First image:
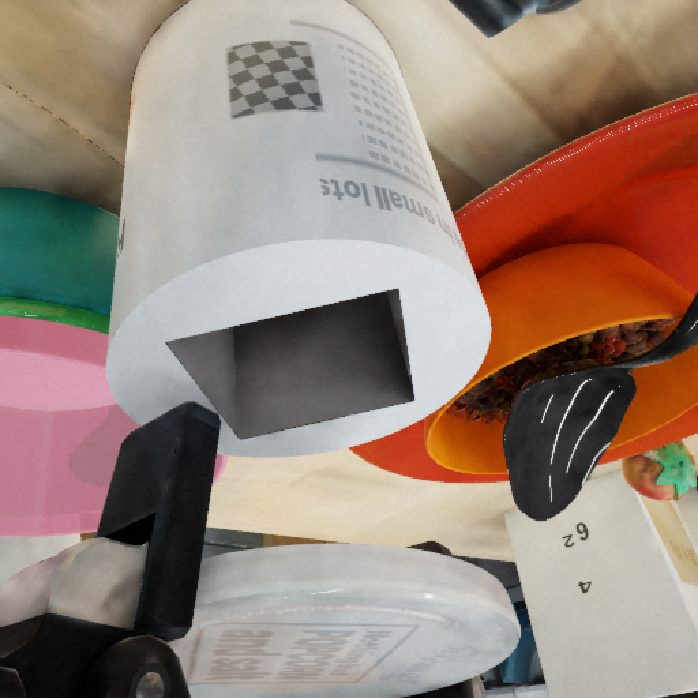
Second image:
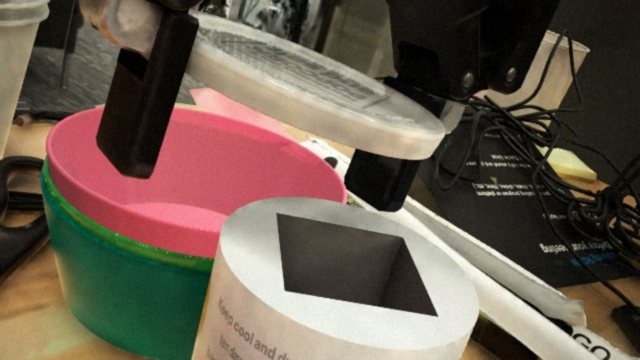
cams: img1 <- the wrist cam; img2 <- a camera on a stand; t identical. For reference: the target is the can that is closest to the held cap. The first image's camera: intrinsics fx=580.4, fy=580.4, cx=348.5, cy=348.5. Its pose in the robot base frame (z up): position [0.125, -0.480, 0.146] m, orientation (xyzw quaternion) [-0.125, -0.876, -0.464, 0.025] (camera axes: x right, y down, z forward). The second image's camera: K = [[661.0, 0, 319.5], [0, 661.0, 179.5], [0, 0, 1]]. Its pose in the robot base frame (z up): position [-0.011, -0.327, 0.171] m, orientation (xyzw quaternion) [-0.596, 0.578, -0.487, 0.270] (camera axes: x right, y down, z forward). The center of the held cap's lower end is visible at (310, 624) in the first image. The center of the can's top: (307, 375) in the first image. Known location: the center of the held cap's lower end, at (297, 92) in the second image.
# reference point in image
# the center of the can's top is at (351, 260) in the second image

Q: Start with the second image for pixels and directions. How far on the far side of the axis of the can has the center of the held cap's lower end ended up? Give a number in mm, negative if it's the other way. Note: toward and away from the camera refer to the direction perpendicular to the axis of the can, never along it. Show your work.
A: The second image: leading end at (297, 92), can at (351, 260)
The first image: leading end at (310, 624), can at (307, 375)
Let g be the gap along the axis, d the offset away from the second image's camera, and s the offset to the right in the second image
s ≈ -27.3 mm
In the second image it looks 36.4 mm out along the axis: 0.88 g + 0.47 d + 0.04 s = 36.4
In the first image it looks -6.3 mm across the axis (right is positive): -1.0 d + 0.09 s = -6.3
Solving: g = 40.6 mm, d = 3.8 mm
Answer: +3.8
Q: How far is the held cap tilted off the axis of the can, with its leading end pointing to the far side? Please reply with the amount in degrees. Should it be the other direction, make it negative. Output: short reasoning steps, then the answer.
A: If it were straight, the held cap would be seen about 74° from end-on
It's seen about 80° from end-on
Its rear end leans 80 - 74 = 6° to the far side, so its leading end points to the near side
Answer: -6
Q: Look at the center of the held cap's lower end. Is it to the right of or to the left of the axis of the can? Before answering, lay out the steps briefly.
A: Leading end at (297, 92), can at (351, 260)
Gap along the axis ≈ 40.4 mm
Pushed straight on, it lands at (260, 225)
Its miss has a component of 97.1 px left
Scale that way ≈ 3.56 px/mm
Offset = 97.1 / 3.56 = 27.3 mm
Answer: left
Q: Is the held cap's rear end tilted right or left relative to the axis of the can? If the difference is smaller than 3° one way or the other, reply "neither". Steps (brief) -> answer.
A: Leading end at (297, 92)
10 mm back along its center line: (311, 57)
If it were straight, that would be at (307, 56)
The difference has a component of 4.3 px right
At about 3.91 px/mm, that's 4.3 / 3.91 = 1.1 mm
Its rear end leans asin(1.1 / 10) = 6° that way, so its leading end points left
Answer: right
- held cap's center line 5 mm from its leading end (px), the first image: (311, 652)
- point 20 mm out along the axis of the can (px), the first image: (320, 468)
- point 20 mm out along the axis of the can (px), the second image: (373, 197)
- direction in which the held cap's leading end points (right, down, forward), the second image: [-0.38, 0.88, 0.28]
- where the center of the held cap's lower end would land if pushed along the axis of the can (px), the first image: (289, 440)
